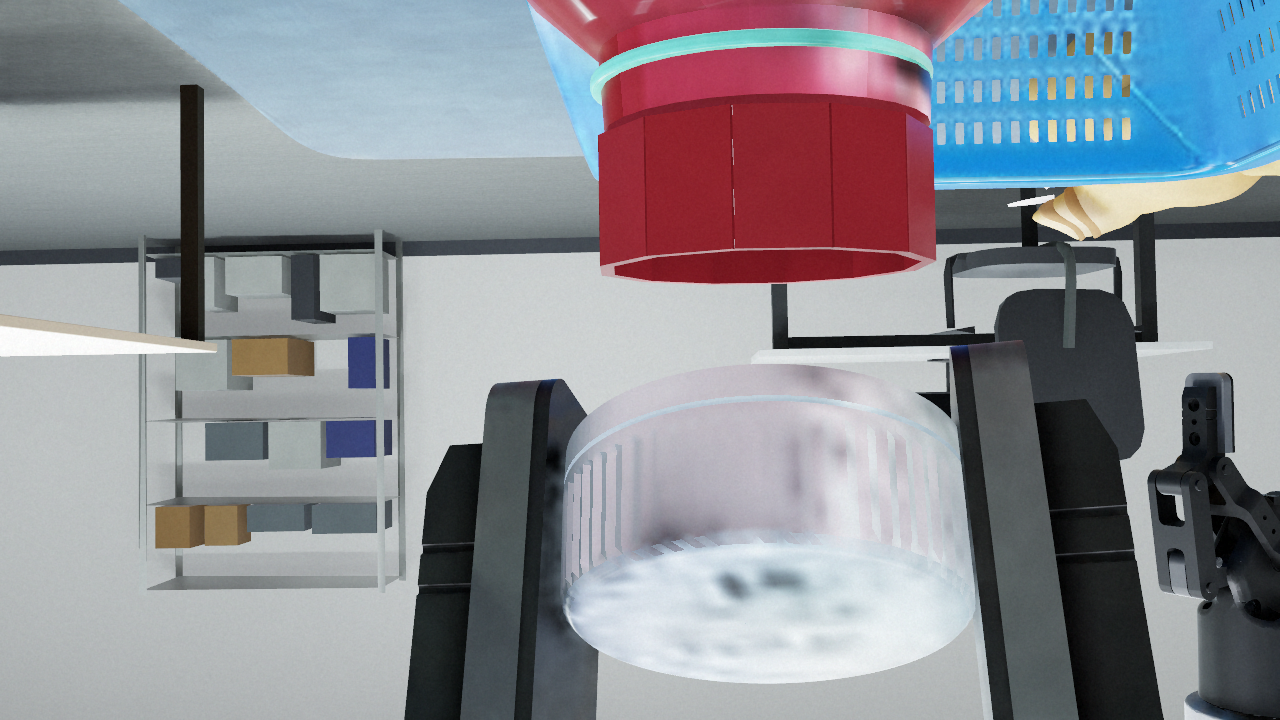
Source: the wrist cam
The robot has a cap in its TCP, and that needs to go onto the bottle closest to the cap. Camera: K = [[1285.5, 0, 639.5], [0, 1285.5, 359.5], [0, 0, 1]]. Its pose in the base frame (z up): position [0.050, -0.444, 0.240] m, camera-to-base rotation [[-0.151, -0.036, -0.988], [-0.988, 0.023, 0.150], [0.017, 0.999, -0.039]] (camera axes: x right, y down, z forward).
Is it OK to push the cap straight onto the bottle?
Not yet. Swing the cap's rear end 29 degrees away from the camera, pivoting on its leading end. Then push it straight on.
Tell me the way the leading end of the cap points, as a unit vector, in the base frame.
[-0.49, 0.03, -0.87]
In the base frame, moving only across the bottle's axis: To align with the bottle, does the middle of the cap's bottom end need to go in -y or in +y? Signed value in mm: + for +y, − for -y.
-0.5
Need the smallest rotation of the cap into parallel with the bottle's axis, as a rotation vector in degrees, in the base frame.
[-2, -29, 0]
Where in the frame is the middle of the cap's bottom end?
[762, 466]
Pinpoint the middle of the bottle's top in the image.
[763, 268]
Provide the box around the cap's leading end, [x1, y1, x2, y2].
[565, 364, 964, 544]
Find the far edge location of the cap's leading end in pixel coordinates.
[765, 545]
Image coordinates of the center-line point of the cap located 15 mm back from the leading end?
[766, 606]
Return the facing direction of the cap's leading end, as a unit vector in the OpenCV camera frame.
[0.03, -0.85, 0.52]
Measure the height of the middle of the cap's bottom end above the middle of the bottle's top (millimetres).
20.2 mm
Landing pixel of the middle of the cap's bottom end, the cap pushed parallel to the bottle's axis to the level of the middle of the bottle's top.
[758, 268]
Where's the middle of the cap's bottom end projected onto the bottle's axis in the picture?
[767, 465]
